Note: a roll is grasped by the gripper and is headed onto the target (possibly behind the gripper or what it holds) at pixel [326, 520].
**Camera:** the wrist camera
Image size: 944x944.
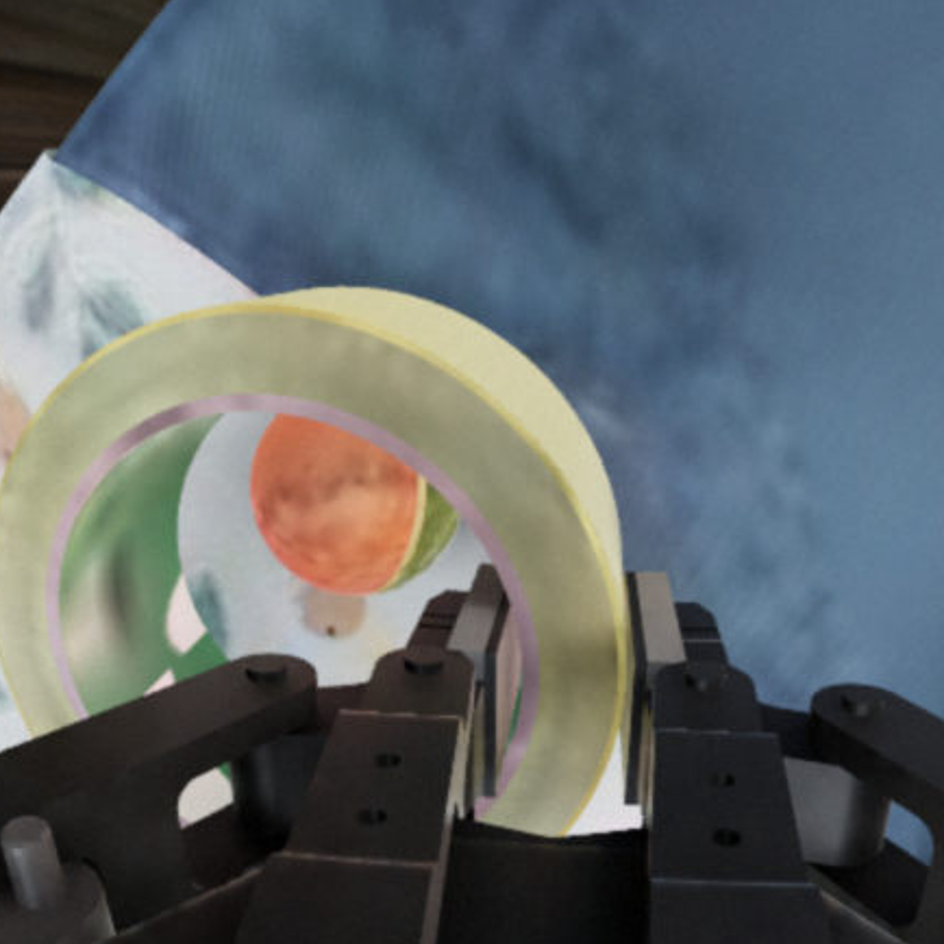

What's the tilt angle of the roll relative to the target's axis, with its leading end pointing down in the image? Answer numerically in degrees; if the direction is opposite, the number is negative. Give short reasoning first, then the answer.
Leading end at (351, 558)
30 mm back along its center line: (306, 616)
If it were straight, that would be at (305, 620)
The difference has a component of 3.9 px up in the image
At about 5.59 px/mm, that's 3.9 / 5.59 = 0.7 mm
Its rear end leans asin(0.7 / 30) = 1° that way, so its leading end points down in the image
Answer: 1

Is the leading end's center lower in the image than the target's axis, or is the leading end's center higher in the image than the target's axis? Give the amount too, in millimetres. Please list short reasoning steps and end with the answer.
Leading end at (351, 558), target at (326, 520)
Gap along the axis ≈ 10.3 mm
Pushed straight on, it lands at (364, 540)
Its miss has a component of 19.9 px down in the image
Scale that way ≈ 4.68 px/mm
Offset = 19.9 / 4.68 = 4.3 mm
Answer: Lower, 4.3 mm

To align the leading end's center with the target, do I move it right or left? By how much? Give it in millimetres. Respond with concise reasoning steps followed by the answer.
Leading end at (351, 558), target at (326, 520)
Gap along the axis ≈ 10.3 mm
Pushed straight on, it lands at (364, 540)
Its miss has a component of 37.0 px right
Scale that way ≈ 4.69 px/mm
Offset = 37.0 / 4.69 = 7.9 mm
Answer: Left, 7.9 mm

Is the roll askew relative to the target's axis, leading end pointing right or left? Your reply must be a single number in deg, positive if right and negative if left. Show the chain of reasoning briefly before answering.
Leading end at (351, 558)
30 mm back along its center line: (306, 616)
If it were straight, that would be at (305, 620)
The difference has a component of 1.0 px right
At about 5.73 px/mm, that's 1.0 / 5.73 = 0.2 mm
Its rear end leans asin(0.2 / 30) = 0° that way
Answer: 0
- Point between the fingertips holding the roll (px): (570, 641)
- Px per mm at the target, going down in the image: 4.7
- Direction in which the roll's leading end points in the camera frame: [0.01, -0.18, 0.98]
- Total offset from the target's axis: 9.0 mm
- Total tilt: 1°
